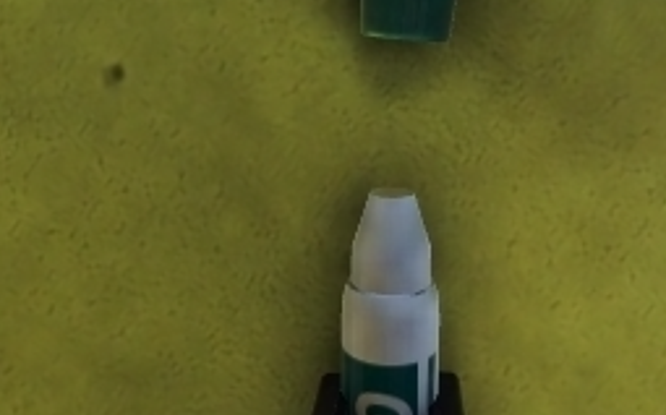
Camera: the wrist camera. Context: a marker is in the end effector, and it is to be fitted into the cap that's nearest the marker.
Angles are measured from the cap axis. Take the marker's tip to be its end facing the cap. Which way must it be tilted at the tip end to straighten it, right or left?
right

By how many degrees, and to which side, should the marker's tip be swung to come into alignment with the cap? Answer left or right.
4.2 degrees, right
